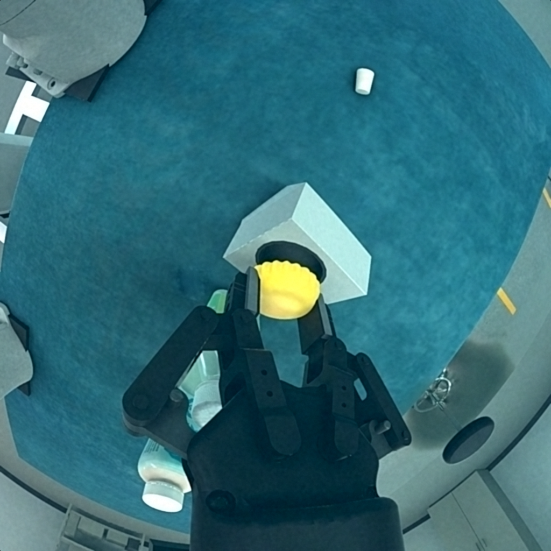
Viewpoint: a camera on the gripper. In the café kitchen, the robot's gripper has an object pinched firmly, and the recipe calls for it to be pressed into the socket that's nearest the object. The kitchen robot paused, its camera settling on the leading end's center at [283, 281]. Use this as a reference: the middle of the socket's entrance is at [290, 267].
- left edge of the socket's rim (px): [258, 256]
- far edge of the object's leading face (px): [277, 298]
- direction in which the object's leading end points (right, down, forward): [0.11, -0.81, 0.58]
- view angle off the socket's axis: 54 degrees
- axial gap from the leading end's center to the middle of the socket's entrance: 20.4 mm
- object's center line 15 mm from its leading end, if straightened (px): [276, 300]
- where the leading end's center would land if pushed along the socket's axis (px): [291, 257]
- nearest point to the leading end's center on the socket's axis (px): [281, 290]

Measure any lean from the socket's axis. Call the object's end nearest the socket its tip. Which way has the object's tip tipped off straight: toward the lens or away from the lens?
Away from the lens, by 2°.

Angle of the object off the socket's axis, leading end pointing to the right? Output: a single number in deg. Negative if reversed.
-11

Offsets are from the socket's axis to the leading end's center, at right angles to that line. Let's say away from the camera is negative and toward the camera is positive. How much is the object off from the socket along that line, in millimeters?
+11.2 mm

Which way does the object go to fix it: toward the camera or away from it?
Away from the camera, 11.2 mm.
